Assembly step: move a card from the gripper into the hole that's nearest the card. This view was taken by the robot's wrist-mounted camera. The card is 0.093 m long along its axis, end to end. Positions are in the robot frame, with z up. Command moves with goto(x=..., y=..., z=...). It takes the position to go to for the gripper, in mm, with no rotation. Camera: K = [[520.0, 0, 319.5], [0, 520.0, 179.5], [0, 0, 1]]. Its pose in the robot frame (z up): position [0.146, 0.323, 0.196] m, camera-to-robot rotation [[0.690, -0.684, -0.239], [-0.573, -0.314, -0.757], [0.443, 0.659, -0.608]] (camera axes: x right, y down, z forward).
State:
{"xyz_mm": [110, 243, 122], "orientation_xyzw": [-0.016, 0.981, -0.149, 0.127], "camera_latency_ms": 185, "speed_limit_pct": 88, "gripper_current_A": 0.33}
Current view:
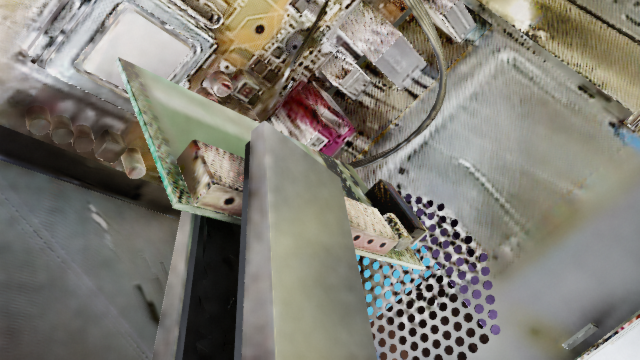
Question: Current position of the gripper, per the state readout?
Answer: [110, 243, 122]
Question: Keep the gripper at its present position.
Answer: goto(x=110, y=243, z=122)
